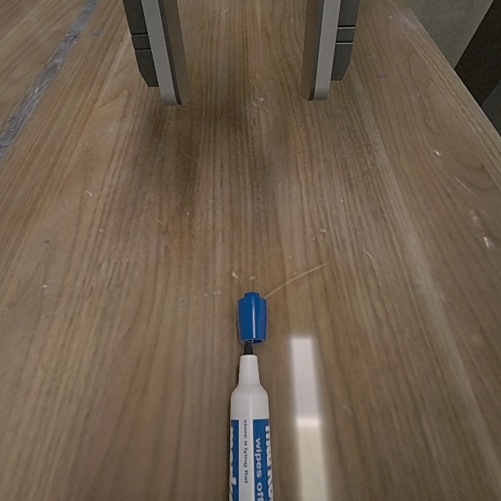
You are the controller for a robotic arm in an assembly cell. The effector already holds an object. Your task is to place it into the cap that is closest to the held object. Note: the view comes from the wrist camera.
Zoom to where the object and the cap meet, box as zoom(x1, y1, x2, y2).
zoom(200, 310, 300, 410)
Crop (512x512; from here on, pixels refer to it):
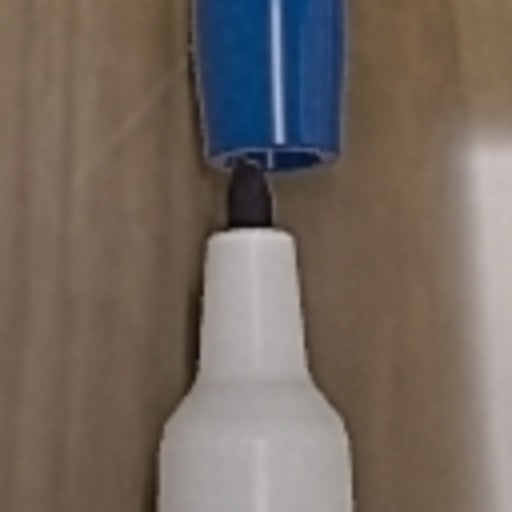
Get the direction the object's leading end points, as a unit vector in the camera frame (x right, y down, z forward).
[-0.02, -0.87, 0.50]
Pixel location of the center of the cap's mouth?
(273, 161)
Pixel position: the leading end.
(243, 150)
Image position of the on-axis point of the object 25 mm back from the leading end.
(248, 417)
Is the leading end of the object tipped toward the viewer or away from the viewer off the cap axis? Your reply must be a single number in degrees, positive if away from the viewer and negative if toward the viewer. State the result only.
0
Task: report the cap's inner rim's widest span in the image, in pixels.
95 px
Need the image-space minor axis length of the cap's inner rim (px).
20 px
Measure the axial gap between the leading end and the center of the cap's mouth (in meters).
0.0008 m
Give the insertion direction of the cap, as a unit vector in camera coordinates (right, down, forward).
[-0.02, -0.87, 0.50]
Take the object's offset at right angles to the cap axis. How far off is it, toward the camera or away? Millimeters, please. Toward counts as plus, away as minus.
+9.3 mm
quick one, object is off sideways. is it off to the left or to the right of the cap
to the left
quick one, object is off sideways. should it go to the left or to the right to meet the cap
to the right
